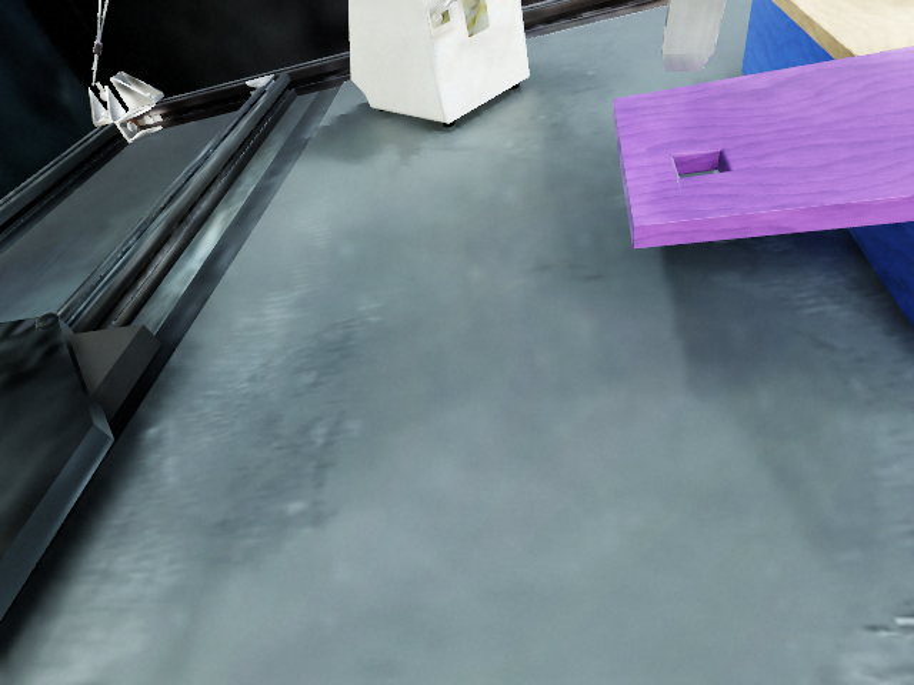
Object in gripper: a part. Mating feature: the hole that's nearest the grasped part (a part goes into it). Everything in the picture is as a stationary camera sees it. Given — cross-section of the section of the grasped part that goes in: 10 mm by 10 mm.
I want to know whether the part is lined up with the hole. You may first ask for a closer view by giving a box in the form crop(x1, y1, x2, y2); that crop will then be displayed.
crop(520, 0, 820, 300)
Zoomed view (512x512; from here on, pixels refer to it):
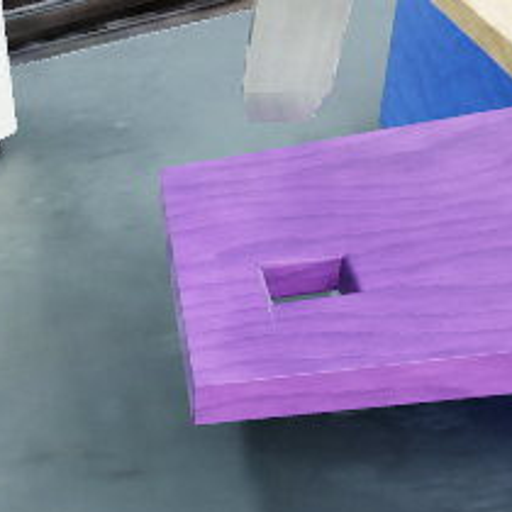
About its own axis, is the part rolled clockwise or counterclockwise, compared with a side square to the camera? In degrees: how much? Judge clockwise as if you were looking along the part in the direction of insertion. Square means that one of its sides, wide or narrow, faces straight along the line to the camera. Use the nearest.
Counterclockwise, 4 degrees
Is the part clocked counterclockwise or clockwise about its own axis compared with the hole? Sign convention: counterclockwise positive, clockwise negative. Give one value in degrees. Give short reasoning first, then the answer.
Across its leading end, its midline runs from (245, 113) to (313, 112)
Matched to the hole, that would run from (245, 115) to (313, 111)
So it's rolled about 8° clockwise
Answer: -8
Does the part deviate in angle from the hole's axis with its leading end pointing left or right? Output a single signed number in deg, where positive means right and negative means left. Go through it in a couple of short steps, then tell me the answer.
Leading end at (278, 113)
10 mm back along its center line: (296, 22)
If it were straight, that would be at (285, 24)
The difference has a component of 11.3 px right
At about 9.32 px/mm, that's 11.3 / 9.32 = 1.2 mm
Its rear end leans asin(1.2 / 10) = 7° that way, so its leading end points left
Answer: -7
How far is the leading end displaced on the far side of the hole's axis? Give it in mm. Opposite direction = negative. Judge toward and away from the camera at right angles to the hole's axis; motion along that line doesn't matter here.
-2.7
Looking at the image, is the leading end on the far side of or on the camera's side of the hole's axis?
Camera's side
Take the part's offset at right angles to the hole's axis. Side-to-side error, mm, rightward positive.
-5.6 mm
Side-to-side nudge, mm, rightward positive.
5.6 mm
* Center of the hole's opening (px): (308, 276)
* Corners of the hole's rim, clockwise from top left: (259, 264), (344, 252), (361, 290), (271, 302)
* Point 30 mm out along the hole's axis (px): (334, 46)
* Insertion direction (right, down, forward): [0.23, 0.69, 0.69]
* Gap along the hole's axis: 24.0 mm
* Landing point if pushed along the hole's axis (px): (265, 288)
